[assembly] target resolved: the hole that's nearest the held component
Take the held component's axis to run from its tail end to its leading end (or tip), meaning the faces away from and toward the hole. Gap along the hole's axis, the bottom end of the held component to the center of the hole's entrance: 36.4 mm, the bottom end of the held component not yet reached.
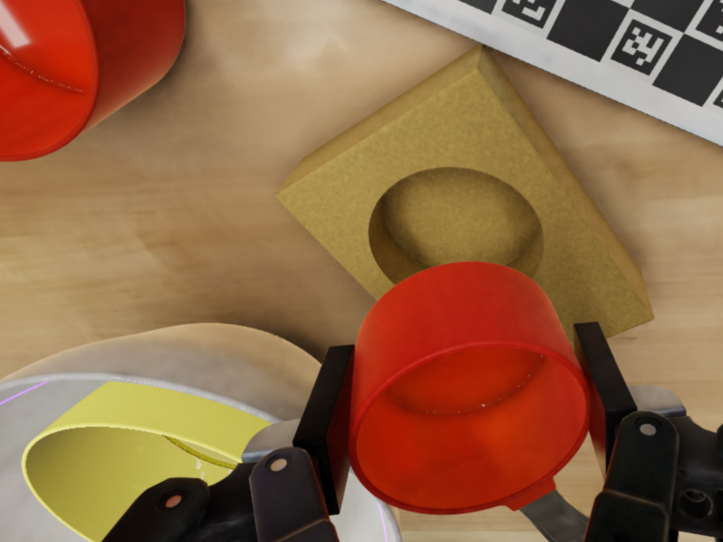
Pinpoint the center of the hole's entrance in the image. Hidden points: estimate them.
(455, 243)
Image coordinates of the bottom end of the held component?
(458, 338)
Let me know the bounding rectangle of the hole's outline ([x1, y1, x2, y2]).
[368, 167, 543, 308]
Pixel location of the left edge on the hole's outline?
(368, 229)
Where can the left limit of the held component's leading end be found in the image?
(357, 341)
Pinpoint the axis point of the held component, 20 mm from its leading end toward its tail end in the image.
(468, 392)
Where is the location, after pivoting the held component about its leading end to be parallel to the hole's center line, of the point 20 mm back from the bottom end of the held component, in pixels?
(449, 395)
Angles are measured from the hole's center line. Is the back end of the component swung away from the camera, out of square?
No
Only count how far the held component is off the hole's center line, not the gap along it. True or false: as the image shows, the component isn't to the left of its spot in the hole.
True
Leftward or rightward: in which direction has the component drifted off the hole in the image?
Rightward
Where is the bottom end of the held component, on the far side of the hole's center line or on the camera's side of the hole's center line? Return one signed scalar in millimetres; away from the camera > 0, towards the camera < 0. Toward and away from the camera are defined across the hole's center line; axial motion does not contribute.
+7.0
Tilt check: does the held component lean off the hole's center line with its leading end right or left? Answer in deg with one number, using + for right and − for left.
-14
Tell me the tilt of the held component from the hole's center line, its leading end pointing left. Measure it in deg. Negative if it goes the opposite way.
+14
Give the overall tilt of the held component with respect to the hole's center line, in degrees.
15
